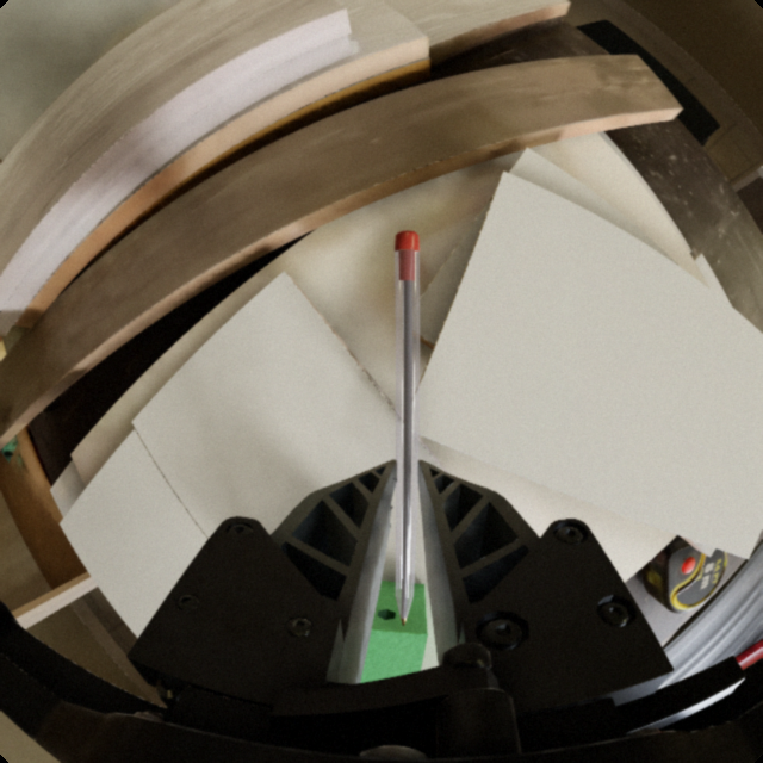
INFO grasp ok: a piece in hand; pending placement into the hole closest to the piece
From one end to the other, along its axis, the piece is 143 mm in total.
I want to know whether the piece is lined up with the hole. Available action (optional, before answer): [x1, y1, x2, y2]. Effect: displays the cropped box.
[350, 560, 480, 690]
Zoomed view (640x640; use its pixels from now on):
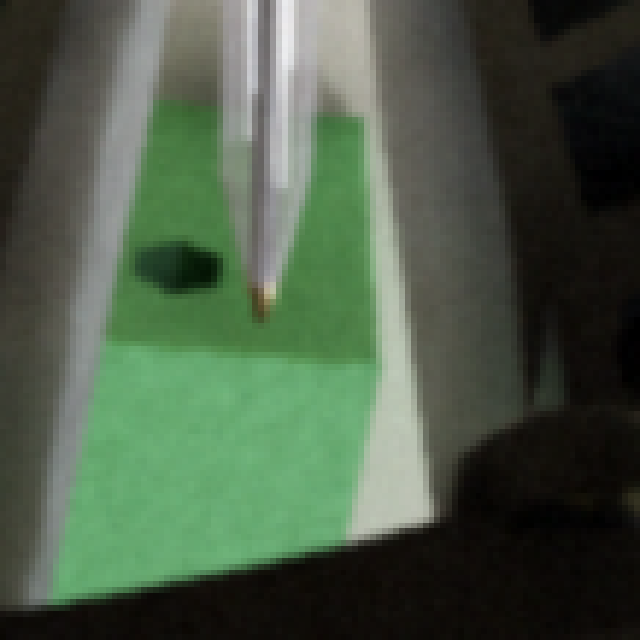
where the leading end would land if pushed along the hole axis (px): (260, 328)
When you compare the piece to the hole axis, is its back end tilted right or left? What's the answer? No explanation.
left
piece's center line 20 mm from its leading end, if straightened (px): (289, 128)
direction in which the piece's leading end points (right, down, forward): [0.01, 0.98, 0.19]
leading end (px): (261, 322)
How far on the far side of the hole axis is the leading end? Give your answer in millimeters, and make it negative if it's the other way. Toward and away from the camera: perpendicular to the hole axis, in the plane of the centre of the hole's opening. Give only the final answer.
-7.8
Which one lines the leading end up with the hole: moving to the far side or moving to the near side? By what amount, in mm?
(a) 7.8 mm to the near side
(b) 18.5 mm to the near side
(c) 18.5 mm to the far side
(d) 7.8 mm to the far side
d
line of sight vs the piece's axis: 40.9°
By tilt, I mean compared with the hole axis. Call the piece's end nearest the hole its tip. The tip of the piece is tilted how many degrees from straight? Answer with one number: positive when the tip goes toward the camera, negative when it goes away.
-12.1°
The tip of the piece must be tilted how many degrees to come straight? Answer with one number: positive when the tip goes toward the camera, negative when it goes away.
+12.1°
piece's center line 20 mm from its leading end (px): (266, 158)
